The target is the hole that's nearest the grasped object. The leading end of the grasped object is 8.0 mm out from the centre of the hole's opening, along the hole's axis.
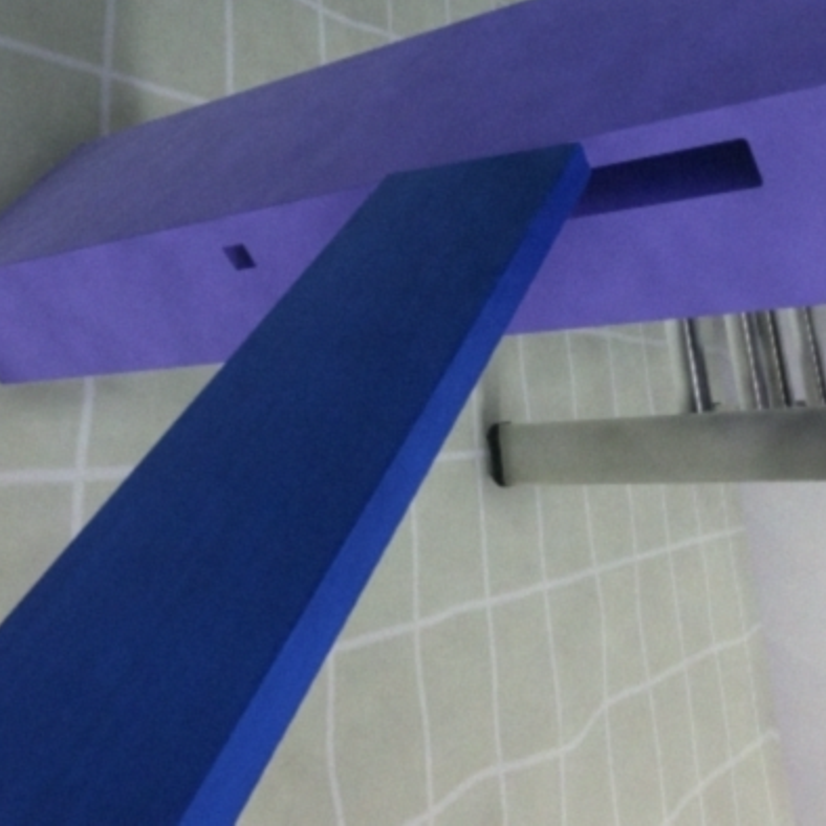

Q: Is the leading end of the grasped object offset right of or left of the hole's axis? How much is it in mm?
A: Left, 15 mm
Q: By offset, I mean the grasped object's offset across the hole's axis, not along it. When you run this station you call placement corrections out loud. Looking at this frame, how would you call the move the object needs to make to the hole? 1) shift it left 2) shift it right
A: 2
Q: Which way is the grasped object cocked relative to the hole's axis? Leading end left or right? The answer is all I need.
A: Right
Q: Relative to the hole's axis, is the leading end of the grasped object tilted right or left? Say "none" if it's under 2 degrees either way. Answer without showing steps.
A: Right
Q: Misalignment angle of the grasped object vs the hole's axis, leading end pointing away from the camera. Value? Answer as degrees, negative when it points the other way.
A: 1
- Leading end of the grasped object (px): [483, 173]
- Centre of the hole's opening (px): [633, 184]
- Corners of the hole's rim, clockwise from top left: [517, 182], [746, 137], [764, 186], [537, 224]
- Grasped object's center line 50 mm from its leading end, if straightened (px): [259, 586]
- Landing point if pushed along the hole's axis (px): [505, 134]
